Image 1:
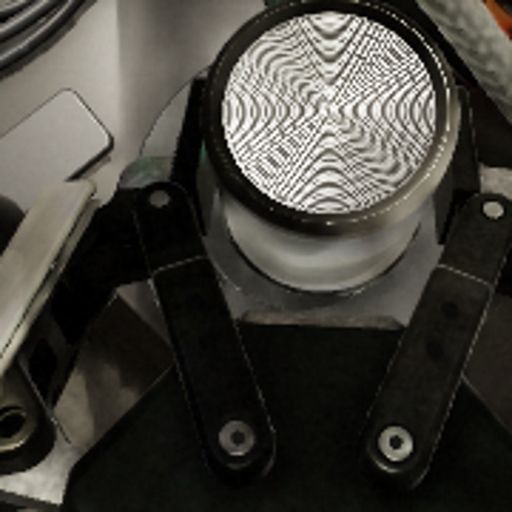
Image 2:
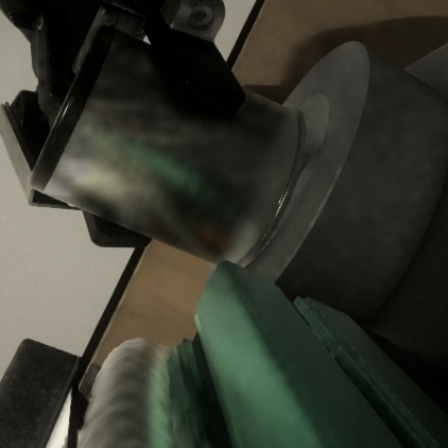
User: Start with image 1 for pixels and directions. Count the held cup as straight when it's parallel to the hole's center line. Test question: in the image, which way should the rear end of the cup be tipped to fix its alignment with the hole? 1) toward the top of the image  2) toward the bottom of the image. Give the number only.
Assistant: 2

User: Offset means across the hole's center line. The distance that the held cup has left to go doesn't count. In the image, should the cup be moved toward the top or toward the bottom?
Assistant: Bottom

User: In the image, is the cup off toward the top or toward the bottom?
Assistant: Top

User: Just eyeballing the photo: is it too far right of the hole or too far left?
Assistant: It's too far right.

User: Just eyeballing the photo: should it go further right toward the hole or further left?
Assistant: It should go further left.
